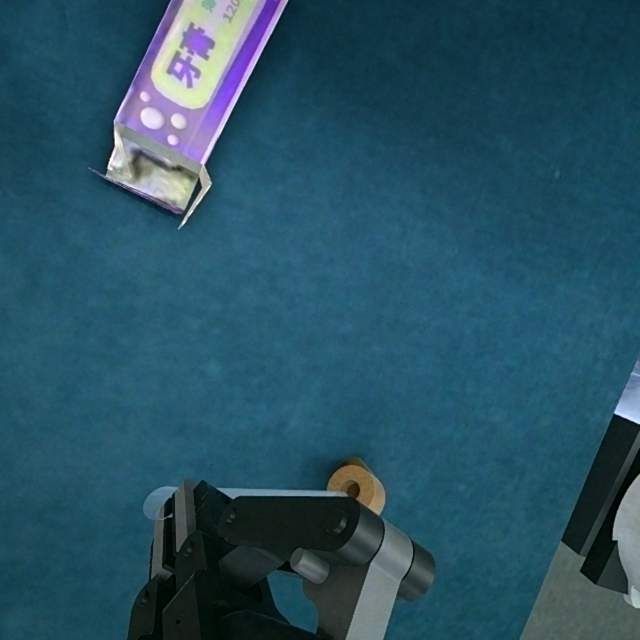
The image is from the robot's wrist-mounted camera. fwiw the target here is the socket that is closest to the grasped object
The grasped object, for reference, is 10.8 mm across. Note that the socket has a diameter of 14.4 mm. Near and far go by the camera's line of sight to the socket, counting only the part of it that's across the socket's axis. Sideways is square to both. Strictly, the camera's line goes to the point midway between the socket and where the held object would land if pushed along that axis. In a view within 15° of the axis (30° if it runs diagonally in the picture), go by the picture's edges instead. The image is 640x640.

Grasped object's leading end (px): (340, 500)
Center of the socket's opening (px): (350, 490)
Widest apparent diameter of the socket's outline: 21 px
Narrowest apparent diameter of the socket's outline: 19 px
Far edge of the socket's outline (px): (341, 485)
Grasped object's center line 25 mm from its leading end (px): (326, 500)
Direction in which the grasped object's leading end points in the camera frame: [0.38, 0.29, 0.88]
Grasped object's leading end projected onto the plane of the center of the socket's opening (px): (356, 509)
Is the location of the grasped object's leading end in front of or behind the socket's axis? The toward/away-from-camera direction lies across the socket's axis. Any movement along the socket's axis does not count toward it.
In front
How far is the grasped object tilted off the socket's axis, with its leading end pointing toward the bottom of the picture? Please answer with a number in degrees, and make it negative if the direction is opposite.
-9.6
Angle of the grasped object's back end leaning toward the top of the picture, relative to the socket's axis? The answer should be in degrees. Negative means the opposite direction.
-9.6
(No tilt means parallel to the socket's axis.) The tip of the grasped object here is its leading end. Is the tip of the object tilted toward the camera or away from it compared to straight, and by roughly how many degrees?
Away from the camera, 5.2°
